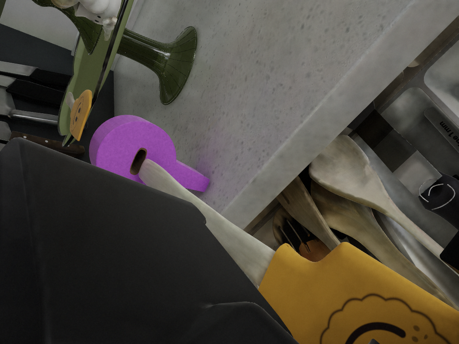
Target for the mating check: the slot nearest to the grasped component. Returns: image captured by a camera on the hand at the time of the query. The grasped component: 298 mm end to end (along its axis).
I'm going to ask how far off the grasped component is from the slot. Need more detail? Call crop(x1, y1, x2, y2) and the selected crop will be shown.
crop(100, 130, 200, 230)
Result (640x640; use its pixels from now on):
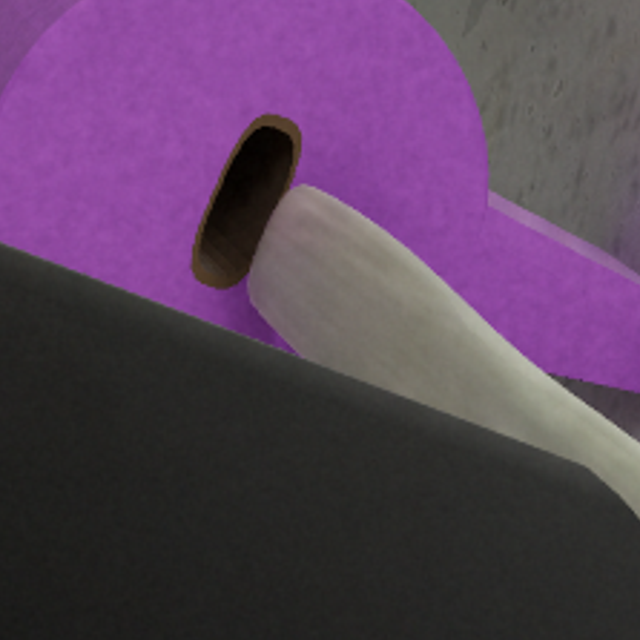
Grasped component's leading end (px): (275, 237)
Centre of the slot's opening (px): (246, 201)
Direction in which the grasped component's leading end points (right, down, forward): [-0.53, -0.29, 0.80]
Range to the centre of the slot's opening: 33.1 cm
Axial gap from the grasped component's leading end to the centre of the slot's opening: 9.1 mm
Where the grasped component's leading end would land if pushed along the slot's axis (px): (257, 220)
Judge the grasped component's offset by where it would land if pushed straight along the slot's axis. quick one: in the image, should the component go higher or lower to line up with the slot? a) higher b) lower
a
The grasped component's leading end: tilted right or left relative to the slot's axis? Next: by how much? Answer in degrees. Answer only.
Left, 3.6 deg
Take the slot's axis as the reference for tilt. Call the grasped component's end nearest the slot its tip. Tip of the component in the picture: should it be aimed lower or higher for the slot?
lower
